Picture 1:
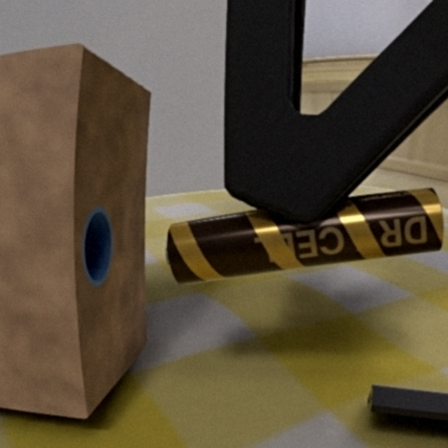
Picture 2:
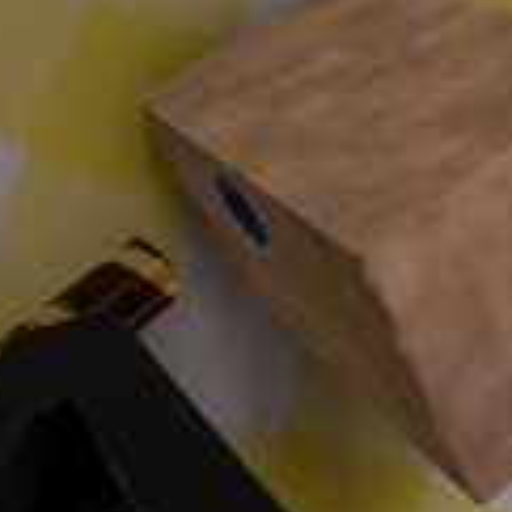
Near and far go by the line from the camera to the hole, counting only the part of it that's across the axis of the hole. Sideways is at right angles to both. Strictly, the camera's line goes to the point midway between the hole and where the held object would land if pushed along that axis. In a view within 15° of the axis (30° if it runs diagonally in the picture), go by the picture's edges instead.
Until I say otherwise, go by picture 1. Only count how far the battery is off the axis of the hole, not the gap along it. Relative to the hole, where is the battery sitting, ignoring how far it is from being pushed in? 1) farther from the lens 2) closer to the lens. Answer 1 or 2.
1
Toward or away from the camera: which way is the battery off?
Away from the camera
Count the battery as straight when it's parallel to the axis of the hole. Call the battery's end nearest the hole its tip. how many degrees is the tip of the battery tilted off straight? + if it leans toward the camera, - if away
-6°
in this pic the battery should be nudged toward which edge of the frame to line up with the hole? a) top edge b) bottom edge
a
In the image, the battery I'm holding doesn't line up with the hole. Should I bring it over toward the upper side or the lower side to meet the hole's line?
upper
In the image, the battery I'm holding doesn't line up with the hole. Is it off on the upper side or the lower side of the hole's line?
lower
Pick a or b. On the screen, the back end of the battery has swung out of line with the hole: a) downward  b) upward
b
